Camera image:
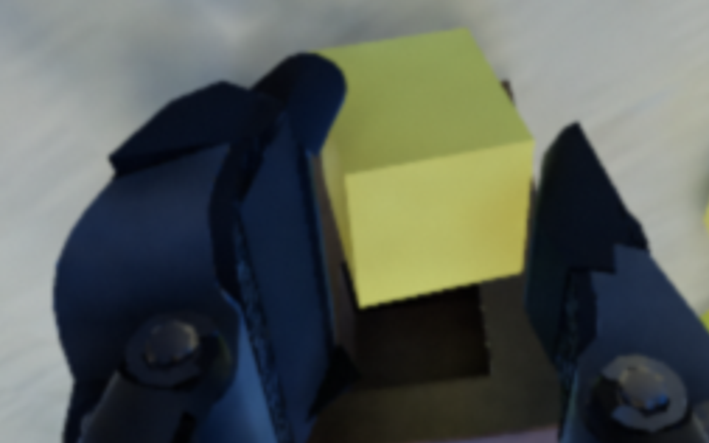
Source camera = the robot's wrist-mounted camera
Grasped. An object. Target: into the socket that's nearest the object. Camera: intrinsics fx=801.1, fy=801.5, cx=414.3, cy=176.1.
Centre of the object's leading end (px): (417, 222)
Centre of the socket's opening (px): (409, 314)
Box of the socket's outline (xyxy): [336, 244, 492, 394]
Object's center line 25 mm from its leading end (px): (414, 109)
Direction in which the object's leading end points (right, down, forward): [0.02, 0.74, 0.67]
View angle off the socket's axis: 40 degrees
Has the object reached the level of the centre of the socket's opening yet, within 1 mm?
No
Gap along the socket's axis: 24 mm
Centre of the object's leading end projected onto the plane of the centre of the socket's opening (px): (433, 310)
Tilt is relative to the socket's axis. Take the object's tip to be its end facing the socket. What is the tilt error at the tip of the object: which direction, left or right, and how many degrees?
Left, 7°
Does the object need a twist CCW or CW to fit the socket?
It needs a 12° twist CW.
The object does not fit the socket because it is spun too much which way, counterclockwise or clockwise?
counterclockwise
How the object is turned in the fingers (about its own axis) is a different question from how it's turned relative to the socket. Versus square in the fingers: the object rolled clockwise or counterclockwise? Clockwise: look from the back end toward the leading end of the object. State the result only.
Counterclockwise
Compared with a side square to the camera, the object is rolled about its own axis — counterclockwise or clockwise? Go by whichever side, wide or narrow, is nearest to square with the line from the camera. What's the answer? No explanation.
Counterclockwise
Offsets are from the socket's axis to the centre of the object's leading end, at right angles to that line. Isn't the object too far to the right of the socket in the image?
Yes
